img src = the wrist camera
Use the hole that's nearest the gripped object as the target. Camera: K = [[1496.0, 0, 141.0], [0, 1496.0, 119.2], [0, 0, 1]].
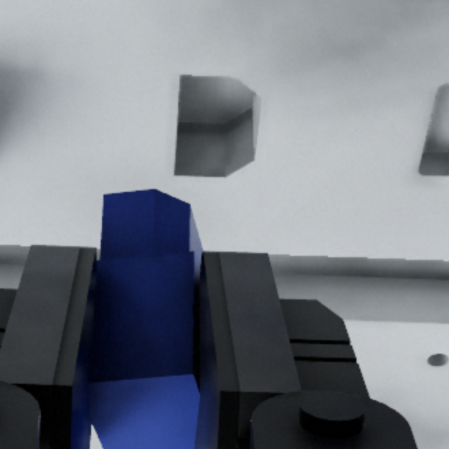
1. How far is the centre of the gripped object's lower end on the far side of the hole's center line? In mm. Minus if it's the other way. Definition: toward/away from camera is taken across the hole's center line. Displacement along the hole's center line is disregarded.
-4.1
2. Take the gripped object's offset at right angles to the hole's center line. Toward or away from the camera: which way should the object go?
Away from the camera
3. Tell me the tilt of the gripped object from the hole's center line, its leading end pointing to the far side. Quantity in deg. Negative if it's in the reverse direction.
-1
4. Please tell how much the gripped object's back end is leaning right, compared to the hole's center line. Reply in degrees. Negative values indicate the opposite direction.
0
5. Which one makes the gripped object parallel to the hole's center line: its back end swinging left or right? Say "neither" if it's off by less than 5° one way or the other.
neither
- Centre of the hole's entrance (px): [217, 129]
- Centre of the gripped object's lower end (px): [159, 237]
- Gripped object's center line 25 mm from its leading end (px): [154, 429]
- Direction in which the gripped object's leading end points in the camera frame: [0.03, -0.74, 0.67]
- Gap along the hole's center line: 20.7 mm
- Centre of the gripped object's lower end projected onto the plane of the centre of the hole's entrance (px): [162, 106]
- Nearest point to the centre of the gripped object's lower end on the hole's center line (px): [219, 260]
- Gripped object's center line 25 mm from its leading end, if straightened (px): [154, 428]
